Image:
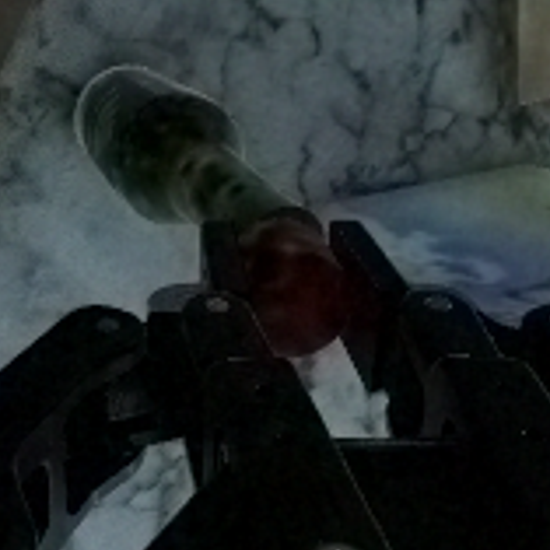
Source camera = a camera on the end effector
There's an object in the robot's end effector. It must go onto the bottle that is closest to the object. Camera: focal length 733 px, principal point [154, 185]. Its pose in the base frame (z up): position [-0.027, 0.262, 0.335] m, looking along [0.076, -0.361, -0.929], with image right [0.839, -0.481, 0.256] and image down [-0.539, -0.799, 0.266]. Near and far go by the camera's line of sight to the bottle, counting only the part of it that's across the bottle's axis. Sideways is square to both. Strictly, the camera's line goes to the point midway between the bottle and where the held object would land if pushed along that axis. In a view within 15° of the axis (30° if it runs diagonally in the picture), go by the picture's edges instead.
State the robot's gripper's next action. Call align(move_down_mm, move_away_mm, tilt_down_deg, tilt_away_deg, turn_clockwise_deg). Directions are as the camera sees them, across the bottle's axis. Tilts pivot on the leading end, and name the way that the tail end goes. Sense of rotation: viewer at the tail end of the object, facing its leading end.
align(-5.0, 5.0, -12, 8, 0)
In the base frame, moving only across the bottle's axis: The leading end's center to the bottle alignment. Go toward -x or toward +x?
+x
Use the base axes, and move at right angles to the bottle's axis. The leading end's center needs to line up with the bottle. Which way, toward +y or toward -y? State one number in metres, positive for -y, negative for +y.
+0.003
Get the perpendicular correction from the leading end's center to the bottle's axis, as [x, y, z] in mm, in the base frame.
[6.3, -3.2, 0.0]
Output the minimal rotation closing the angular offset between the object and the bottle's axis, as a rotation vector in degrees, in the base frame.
[4, 14, 0]
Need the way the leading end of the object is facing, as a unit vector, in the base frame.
[0.24, -0.06, -0.97]
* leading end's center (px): [277, 268]
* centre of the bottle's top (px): [285, 247]
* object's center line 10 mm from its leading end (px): [285, 289]
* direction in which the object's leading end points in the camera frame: [-0.02, -0.34, 0.94]
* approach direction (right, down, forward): [-0.26, -0.27, 0.93]
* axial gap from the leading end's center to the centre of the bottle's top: 0.011 m
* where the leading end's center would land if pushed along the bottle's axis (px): [258, 251]
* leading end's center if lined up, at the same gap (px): [306, 264]
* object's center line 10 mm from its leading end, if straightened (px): [296, 285]
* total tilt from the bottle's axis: 14.4 deg
